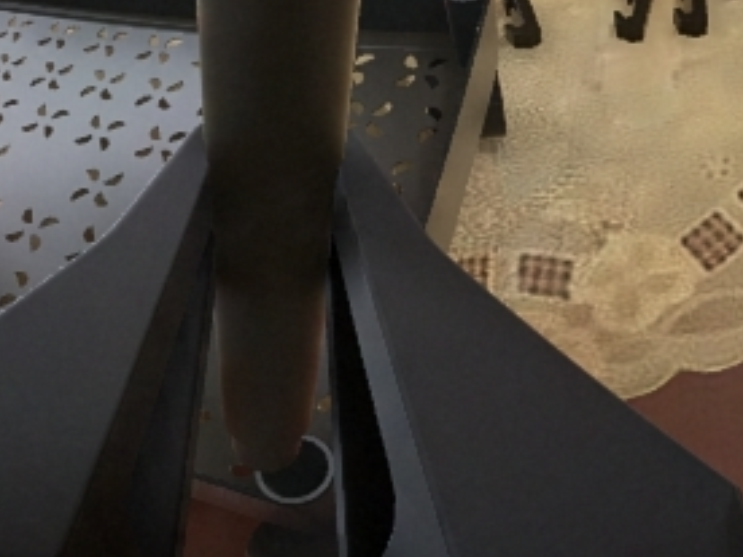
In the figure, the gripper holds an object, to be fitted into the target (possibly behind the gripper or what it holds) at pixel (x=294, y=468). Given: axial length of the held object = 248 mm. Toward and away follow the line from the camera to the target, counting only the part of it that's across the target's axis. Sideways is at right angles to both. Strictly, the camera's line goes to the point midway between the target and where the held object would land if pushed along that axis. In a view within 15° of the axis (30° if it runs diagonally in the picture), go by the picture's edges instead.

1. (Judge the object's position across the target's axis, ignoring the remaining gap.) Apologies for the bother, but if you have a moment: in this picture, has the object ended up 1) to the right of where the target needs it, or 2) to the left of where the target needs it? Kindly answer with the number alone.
2

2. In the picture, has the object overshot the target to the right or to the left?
It has overshot to the left.

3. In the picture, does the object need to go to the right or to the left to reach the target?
It needs to go to the right.

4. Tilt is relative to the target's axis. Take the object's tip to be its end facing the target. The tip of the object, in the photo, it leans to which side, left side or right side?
left

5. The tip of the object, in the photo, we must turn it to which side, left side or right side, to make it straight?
right

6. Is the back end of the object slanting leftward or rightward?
It slants rightward.

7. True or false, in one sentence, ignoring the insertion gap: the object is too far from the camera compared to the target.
True, it is too far from the camera.

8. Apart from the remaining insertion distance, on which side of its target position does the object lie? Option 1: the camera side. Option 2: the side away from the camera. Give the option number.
2

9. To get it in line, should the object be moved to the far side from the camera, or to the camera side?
To the camera side, 3 mm.
